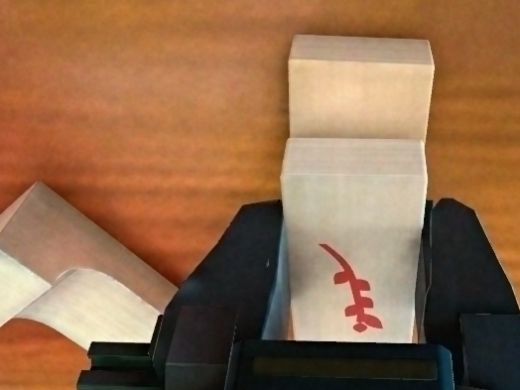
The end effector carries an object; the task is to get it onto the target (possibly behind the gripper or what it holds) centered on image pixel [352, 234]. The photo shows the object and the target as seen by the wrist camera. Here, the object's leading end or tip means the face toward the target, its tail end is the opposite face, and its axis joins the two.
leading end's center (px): (354, 243)
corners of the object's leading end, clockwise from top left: (286, 136), (423, 138), (407, 326), (300, 324)
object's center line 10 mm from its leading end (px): (353, 271)
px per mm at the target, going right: 4.0
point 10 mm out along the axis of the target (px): (352, 259)
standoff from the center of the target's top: 4.0 mm
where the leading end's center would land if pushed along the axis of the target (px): (354, 233)
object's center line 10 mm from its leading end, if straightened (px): (353, 269)
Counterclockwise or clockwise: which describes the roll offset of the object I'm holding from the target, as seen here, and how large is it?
Counterclockwise, 2°.
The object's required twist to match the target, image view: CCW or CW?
CW
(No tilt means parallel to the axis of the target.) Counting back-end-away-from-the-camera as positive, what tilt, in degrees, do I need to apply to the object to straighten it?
-3 degrees
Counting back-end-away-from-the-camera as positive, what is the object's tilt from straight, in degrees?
3 degrees
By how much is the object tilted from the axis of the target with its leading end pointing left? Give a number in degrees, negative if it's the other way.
0
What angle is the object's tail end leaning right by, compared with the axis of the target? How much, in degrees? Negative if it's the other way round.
0
